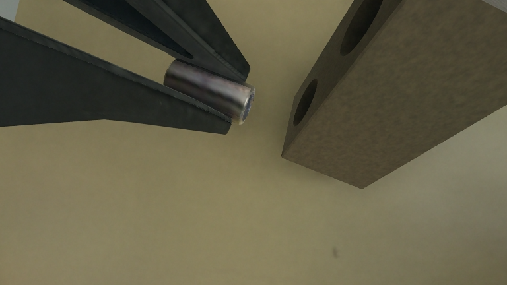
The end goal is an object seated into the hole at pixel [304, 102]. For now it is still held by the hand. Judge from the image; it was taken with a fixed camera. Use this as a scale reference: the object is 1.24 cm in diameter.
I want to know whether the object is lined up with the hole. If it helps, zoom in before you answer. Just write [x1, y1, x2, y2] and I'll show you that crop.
[140, 60, 350, 270]
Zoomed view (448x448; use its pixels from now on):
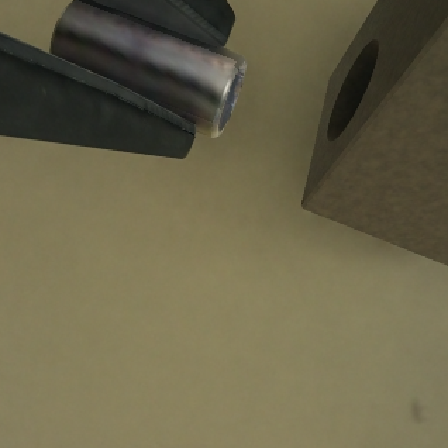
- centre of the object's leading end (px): (231, 98)
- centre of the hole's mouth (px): (351, 91)
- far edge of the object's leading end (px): (237, 98)
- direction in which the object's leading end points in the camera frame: [0.93, 0.37, -0.07]
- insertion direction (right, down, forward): [0.93, 0.37, 0.09]
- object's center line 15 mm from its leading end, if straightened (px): (131, 57)
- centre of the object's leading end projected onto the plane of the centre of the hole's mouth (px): (342, 143)
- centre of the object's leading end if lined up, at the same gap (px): (250, 49)

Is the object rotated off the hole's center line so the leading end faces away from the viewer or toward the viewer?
toward

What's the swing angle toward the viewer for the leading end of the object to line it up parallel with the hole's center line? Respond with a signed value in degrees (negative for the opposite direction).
-9

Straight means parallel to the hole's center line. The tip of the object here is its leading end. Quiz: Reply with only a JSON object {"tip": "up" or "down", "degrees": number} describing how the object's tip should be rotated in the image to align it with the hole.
{"tip": "down", "degrees": 2}

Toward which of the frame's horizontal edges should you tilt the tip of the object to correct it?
Toward the bottom edge

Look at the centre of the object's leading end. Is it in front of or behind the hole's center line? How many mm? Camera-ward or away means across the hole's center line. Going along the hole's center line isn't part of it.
in front, 9 mm
